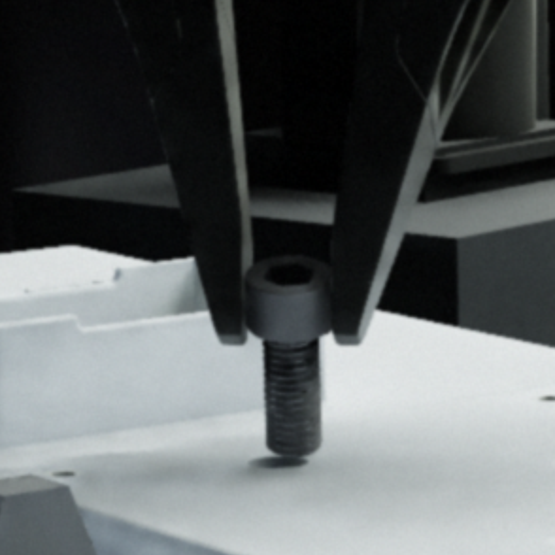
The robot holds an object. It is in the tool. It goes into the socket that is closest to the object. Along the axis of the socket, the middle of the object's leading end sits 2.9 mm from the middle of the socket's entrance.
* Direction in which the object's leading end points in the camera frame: [0.03, 0.87, 0.49]
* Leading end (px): (294, 445)

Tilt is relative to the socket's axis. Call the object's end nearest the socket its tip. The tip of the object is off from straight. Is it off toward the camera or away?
away

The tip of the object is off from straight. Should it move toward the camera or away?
toward
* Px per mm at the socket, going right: 6.8
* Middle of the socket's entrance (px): (277, 461)
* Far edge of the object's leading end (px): (293, 431)
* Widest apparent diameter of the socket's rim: 60 px
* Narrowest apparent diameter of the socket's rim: 12 px
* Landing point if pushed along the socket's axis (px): (294, 464)

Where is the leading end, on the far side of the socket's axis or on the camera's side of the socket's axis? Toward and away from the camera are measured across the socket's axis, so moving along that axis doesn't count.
Camera's side

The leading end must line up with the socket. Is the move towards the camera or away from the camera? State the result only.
Away

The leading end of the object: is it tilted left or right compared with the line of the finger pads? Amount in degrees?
Left, 0.1°

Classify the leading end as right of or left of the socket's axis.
Right

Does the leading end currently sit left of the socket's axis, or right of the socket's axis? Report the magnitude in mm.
Right, 2.5 mm
